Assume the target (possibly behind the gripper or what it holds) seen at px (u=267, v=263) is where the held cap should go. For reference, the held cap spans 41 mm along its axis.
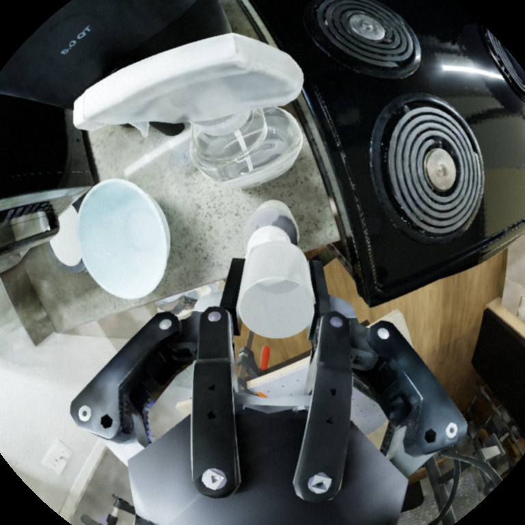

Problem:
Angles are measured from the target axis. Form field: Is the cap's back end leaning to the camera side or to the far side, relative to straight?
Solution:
The back end leans 5° to the far side.
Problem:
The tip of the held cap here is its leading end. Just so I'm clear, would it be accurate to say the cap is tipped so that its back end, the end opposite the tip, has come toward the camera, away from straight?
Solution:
No
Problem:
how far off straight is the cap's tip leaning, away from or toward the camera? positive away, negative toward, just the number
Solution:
-5°
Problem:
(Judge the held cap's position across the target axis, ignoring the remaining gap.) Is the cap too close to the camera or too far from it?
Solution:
Too far
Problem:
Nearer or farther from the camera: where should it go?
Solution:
nearer
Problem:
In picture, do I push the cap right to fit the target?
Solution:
No
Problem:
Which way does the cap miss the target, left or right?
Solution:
right
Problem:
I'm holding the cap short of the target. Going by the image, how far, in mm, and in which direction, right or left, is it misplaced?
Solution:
6 mm, right
